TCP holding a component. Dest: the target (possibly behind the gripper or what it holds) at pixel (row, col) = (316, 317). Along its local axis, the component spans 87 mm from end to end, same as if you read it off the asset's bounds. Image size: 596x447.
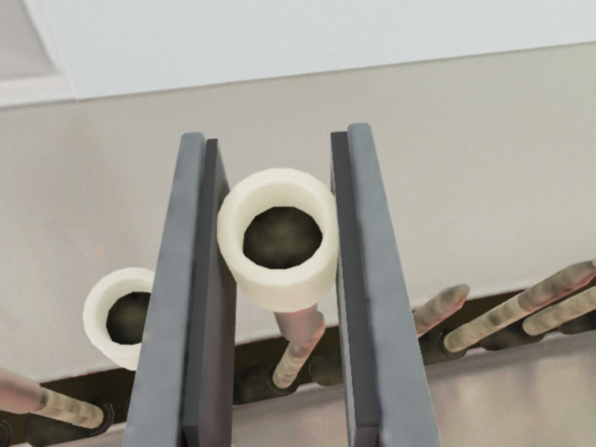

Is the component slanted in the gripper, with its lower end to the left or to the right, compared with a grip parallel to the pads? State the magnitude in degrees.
0 deg
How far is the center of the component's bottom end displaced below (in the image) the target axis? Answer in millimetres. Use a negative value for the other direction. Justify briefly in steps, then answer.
Lower end at (298, 323), target at (317, 316)
Gap along the axis ≈ 4.9 mm
Pushed straight on, it lands at (296, 326)
Its miss has a component of 10.5 px toward the bottom of the picture
Scale that way ≈ 3.1 px/mm
Offset = 10.5 / 3.1 = 3.4 mm
=> +3.4
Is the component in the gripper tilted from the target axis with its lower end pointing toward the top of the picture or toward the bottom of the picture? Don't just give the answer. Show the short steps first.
Lower end at (298, 323)
50 mm back along its center line: (290, 281)
If it were straight, that would be at (320, 274)
The difference has a component of 6.5 px toward the bottom of the picture
At about 4.2 px/mm, that's 6.5 / 4.2 = 1.5 mm
Its back end leans asin(1.5 / 50) = 2° that way, so its lower end points toward the top of the picture
=> Up
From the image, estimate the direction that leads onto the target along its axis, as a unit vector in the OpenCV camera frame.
[-0.10, 0.38, 0.92]
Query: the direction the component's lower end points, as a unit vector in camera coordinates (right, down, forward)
[0.04, 0.36, 0.93]
